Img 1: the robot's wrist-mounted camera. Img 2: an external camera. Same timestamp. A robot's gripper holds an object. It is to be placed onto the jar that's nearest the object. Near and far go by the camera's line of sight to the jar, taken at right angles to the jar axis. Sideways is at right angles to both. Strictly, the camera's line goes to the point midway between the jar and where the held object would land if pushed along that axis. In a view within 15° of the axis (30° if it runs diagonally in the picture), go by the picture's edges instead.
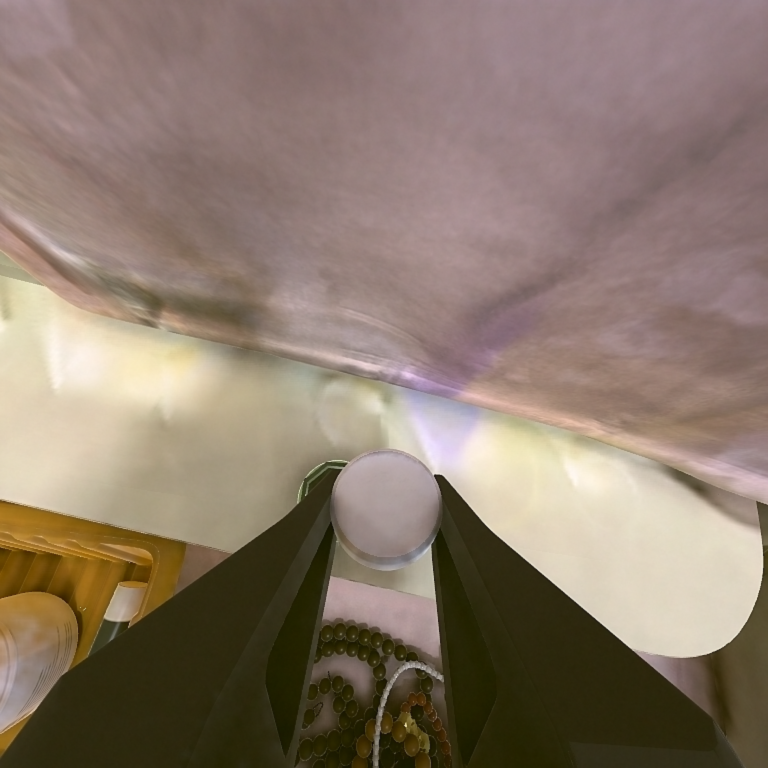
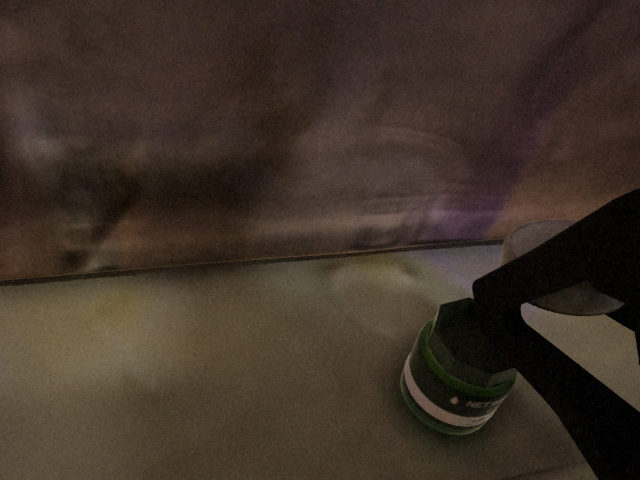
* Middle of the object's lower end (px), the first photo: (385, 509)
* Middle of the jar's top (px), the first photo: (336, 497)
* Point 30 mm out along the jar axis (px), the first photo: (335, 491)
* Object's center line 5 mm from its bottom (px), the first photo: (386, 503)
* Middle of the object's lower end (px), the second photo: (562, 279)
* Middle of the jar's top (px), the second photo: (480, 333)
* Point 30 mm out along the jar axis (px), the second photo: (525, 255)
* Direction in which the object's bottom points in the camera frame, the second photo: [0.04, 0.86, 0.50]
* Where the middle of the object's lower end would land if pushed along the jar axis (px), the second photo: (529, 330)
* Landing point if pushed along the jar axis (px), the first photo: (377, 510)

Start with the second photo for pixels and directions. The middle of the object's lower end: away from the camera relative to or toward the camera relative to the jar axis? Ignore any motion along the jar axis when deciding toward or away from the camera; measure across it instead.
Away

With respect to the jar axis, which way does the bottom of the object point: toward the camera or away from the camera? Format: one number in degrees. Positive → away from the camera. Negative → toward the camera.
-2

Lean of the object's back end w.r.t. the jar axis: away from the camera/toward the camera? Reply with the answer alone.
Away

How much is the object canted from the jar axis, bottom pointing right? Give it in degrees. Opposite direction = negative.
17

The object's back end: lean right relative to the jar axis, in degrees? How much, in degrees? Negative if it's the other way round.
-17

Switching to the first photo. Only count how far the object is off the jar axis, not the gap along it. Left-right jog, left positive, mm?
15 mm

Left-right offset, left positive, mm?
-15 mm
